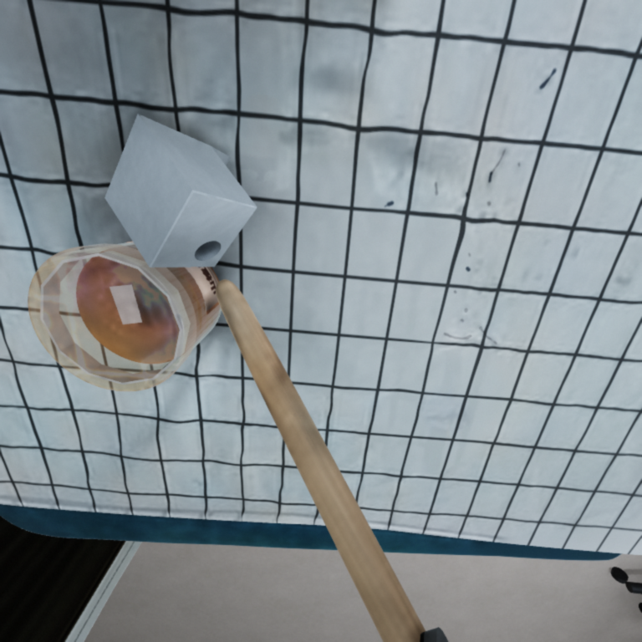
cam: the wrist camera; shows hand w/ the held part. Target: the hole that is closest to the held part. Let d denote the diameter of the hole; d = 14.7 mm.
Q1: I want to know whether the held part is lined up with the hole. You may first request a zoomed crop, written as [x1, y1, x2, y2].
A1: [130, 190, 320, 380]
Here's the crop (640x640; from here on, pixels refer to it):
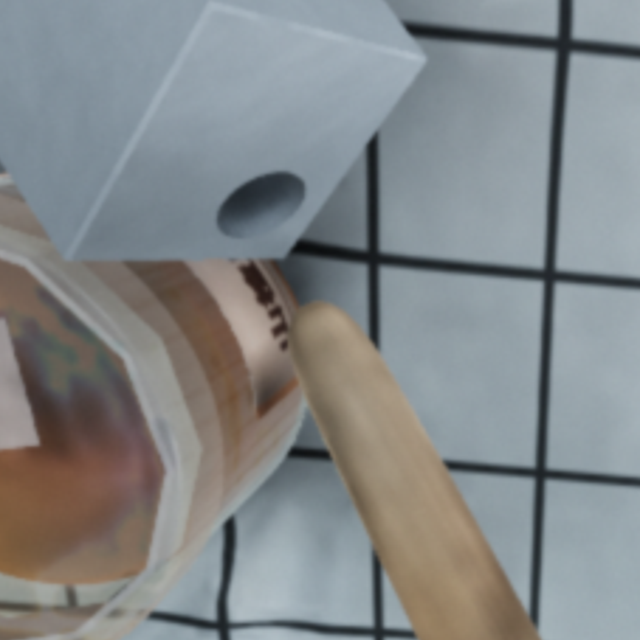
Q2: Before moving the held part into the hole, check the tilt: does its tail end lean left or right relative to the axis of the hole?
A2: left
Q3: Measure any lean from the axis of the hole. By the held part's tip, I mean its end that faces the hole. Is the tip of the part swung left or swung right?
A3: It's swung right.
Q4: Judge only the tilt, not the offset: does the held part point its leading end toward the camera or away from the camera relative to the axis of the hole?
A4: away
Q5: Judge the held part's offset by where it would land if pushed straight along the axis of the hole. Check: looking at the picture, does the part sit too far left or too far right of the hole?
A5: Too far left
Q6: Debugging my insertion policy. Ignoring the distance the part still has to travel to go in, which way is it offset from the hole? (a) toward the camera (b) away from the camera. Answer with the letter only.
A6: b
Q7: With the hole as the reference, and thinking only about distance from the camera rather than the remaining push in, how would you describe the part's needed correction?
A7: Closer to the camera
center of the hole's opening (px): (262, 206)
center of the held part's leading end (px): (310, 313)
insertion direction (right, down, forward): [-0.59, -0.79, 0.17]
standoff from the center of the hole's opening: 19 mm
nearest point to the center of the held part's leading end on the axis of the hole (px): (326, 298)
